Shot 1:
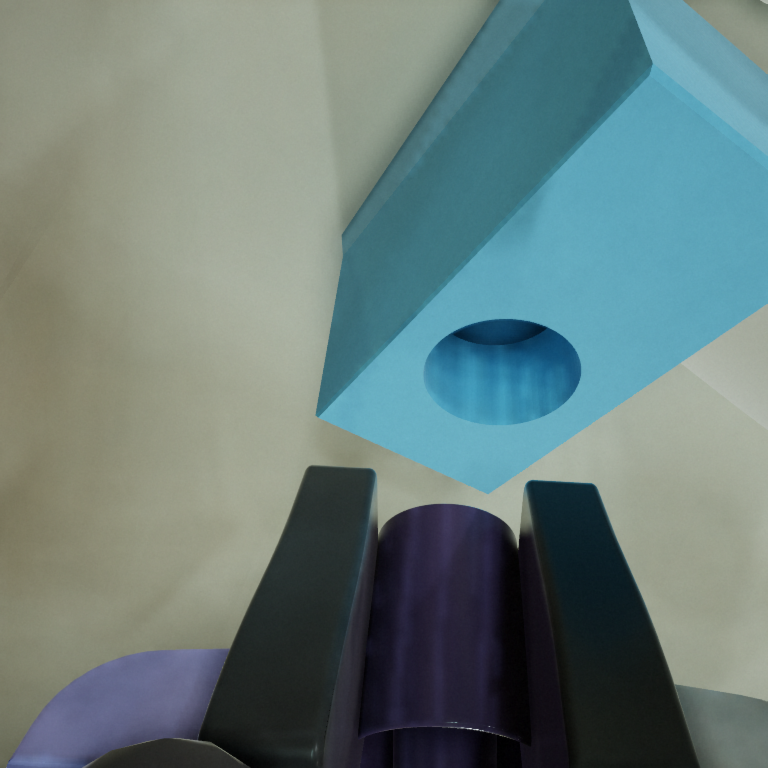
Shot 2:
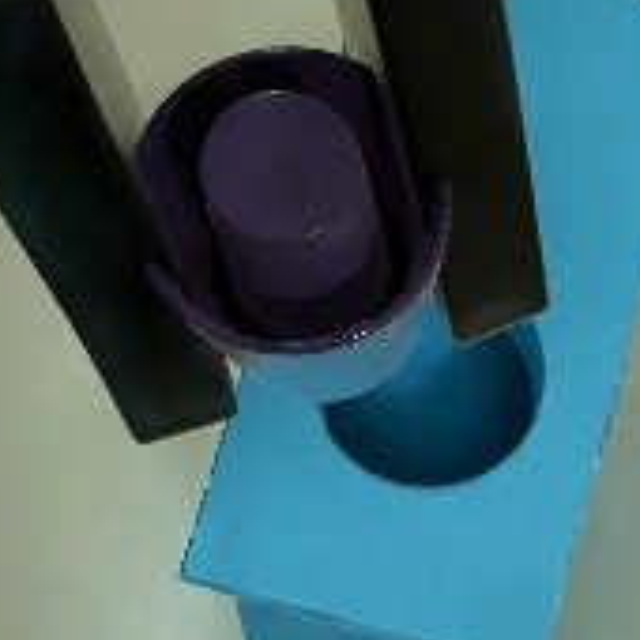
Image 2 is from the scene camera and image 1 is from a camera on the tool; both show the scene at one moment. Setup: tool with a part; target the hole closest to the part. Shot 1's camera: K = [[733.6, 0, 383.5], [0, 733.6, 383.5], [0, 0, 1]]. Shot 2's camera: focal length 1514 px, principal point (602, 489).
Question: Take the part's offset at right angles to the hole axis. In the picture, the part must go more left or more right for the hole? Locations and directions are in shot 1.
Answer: More right
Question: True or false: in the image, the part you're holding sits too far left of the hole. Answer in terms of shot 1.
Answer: True
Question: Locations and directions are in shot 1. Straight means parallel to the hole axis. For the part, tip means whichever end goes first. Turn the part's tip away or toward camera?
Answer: toward
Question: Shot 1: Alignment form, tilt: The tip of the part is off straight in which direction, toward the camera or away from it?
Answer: The tip is off straight by 2° away from the camera.
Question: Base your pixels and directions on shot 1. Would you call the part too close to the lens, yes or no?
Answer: Yes
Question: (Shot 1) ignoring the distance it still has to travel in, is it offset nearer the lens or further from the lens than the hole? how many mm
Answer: nearer the lens, 2.9 mm
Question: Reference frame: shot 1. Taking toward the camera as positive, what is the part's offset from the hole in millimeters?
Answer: 2.9 mm
